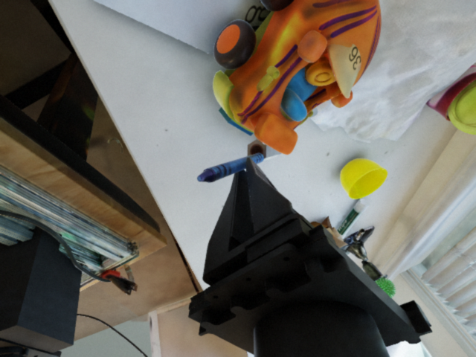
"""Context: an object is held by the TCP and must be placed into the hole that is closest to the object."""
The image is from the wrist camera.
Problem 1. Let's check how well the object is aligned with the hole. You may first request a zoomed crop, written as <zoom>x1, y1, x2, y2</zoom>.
<zoom>240, 100, 340, 200</zoom>
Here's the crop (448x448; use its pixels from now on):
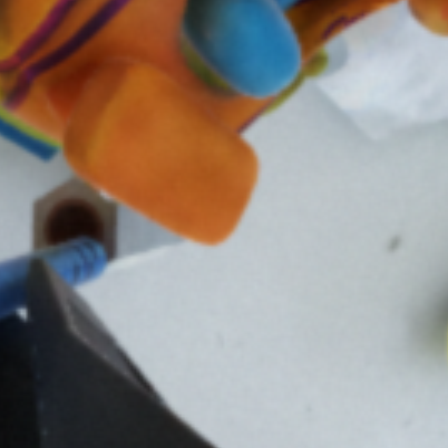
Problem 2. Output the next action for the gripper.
Shift the object 6.0 mm up in the image and 2.0 mm away from the camera. Then guide it straight in.
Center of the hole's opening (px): (73, 230)
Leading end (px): (85, 259)
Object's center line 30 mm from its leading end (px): (17, 283)
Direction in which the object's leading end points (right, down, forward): [0.45, -0.20, 0.87]
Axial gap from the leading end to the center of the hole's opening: 2.1 mm
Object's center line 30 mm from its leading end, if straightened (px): (13, 279)
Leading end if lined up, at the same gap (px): (68, 231)
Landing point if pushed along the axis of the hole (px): (90, 258)
